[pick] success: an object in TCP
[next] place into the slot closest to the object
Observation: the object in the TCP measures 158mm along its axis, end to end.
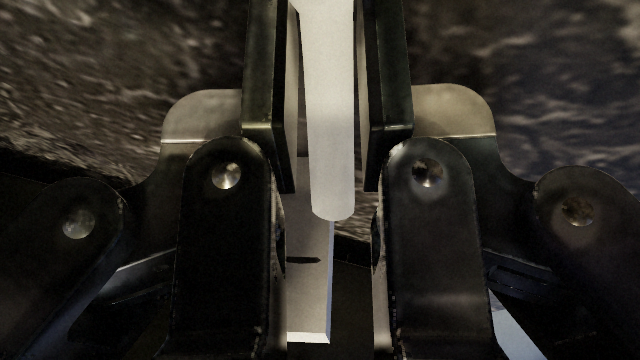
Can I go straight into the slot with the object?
Not yet. Swing the object's rear end 8 degrees toward the bottom of the picture, pivoting on its leading end. Move the object 14.5 mm to the left and 2.2 mm toward the bottom of the picture. Then guide it straight in.
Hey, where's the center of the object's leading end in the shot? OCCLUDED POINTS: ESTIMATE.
(333, 219)
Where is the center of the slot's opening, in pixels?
(300, 260)
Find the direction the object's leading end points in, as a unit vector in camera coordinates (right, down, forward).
[0.06, 0.52, 0.85]
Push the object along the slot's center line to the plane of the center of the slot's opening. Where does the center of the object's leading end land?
(337, 254)
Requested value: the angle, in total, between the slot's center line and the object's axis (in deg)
8 degrees
